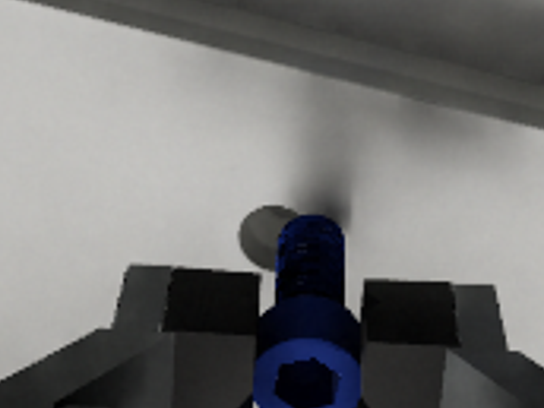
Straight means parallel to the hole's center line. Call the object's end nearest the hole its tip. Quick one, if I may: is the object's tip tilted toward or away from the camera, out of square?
Toward
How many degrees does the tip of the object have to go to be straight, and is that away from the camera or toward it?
3°, away from the camera
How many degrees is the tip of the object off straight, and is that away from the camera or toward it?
3°, toward the camera
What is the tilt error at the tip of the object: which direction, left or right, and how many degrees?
Left, 8°
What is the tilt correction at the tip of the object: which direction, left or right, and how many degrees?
Right, 8°
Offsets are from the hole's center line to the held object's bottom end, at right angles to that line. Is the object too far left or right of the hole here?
right
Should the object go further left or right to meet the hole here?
left
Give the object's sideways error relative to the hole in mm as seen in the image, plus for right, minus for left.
+4.2 mm
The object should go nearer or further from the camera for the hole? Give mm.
Further, 2.9 mm.
